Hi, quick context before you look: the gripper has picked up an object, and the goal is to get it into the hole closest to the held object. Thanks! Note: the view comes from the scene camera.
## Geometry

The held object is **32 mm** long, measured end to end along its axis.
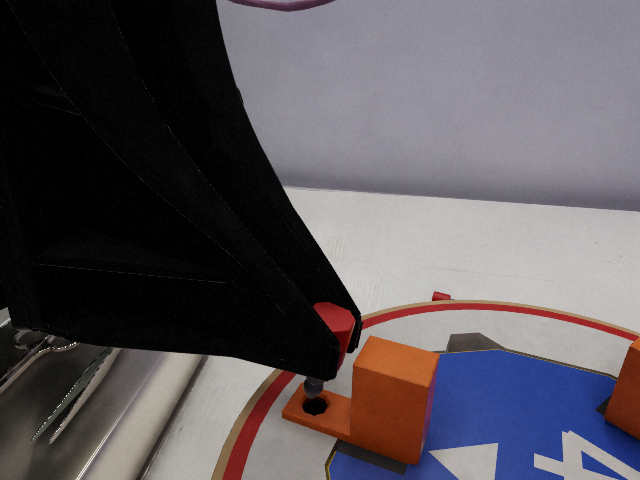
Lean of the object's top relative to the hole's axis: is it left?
No

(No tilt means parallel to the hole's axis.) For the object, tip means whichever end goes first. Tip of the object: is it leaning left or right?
Left.

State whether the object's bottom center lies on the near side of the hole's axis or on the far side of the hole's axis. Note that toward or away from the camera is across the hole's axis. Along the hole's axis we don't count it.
Near side

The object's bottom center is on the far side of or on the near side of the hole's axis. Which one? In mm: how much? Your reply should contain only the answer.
Near side, 1.8 mm

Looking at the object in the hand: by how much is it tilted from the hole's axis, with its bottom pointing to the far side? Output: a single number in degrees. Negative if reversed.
+5.0

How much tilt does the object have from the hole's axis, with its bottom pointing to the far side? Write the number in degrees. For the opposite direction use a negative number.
+5.0

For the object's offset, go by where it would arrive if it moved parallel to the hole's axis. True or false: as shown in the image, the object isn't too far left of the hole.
False

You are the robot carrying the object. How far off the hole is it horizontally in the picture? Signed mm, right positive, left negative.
-1.3 mm
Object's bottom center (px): (310,395)
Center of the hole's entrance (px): (314,403)
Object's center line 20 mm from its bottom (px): (323,347)
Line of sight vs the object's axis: 41.9°
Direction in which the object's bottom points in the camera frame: [-0.19, 0.85, 0.50]
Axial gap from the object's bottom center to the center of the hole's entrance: 4.8 mm
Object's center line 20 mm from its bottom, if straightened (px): (310,342)
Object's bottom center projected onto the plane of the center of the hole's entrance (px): (310,407)
